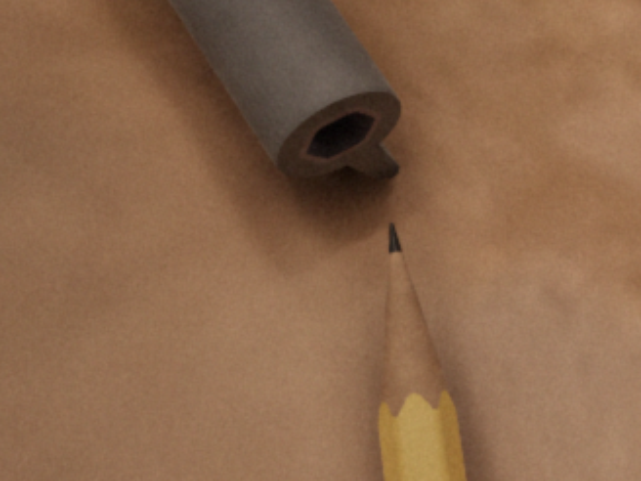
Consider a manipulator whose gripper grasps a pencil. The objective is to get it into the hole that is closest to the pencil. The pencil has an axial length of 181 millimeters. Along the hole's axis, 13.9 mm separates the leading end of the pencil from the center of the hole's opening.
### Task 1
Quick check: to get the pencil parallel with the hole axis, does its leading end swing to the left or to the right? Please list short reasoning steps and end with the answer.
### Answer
Leading end at (391, 222)
20 mm back along its center line: (416, 410)
If it were straight, that would be at (494, 376)
The difference has a component of 83.2 px to the left
At about 10.42 px/mm, that's 83.2 / 10.42 = 8.0 mm
Its rear end leans asin(8.0 / 20) = 24° that way, so its leading end points to the right
=> Left
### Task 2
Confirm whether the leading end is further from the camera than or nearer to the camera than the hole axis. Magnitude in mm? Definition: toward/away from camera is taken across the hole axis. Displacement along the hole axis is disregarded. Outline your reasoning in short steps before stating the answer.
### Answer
Leading end at (391, 222), hole at (341, 135)
Gap along the axis ≈ 13.9 mm
Pushed straight in, it lands at (325, 123)
Its miss has a component of 18.6 px nearer to the camera
Scale that way ≈ 4.21 px/mm
Offset = 18.6 / 4.21 = 4.4 mm
=> Nearer, 4.4 mm
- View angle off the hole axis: 63°
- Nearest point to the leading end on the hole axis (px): (405, 231)
